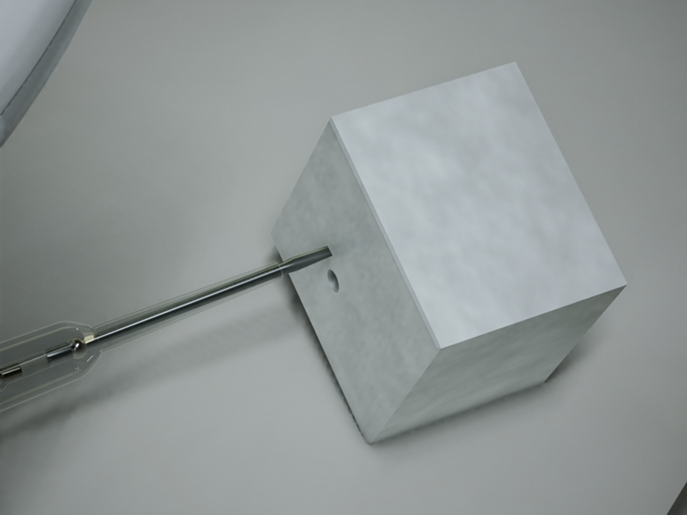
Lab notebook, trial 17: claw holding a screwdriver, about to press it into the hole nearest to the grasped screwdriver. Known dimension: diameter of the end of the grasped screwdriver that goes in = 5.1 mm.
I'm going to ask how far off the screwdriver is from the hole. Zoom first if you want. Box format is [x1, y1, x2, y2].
[220, 170, 380, 330]
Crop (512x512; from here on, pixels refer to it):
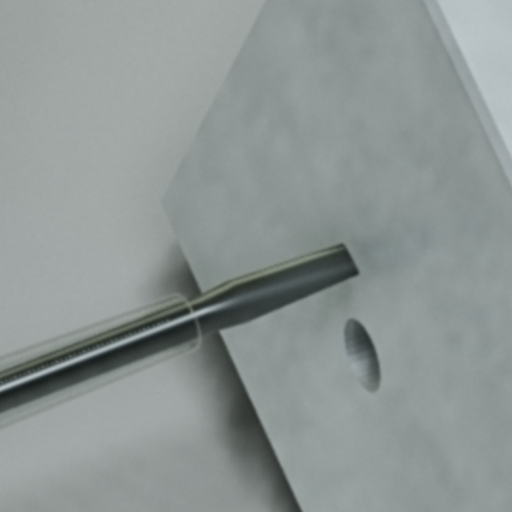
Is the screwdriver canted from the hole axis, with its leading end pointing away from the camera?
no
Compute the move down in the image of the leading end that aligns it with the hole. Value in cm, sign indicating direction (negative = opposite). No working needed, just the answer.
+0.72
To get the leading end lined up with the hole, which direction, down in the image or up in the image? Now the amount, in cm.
down, 0.72 cm
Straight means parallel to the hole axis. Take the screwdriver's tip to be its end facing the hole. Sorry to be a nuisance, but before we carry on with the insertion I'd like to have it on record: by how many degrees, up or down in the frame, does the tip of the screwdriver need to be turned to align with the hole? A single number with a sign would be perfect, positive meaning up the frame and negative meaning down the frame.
-3°
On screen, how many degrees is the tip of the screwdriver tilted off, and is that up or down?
3°, up
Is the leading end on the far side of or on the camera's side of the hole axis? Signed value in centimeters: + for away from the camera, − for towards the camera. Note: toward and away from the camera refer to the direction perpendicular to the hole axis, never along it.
-0.55
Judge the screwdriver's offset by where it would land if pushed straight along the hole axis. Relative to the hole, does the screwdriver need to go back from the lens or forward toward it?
Back from the lens, 5.5 mm.
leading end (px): (351, 258)
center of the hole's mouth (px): (362, 355)
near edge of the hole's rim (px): (376, 351)
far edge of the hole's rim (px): (348, 359)
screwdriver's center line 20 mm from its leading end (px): (110, 350)
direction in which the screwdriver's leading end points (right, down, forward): [0.88, -0.34, 0.32]
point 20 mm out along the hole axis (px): (123, 433)
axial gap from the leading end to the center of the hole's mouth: 0.07 cm
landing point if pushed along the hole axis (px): (359, 255)
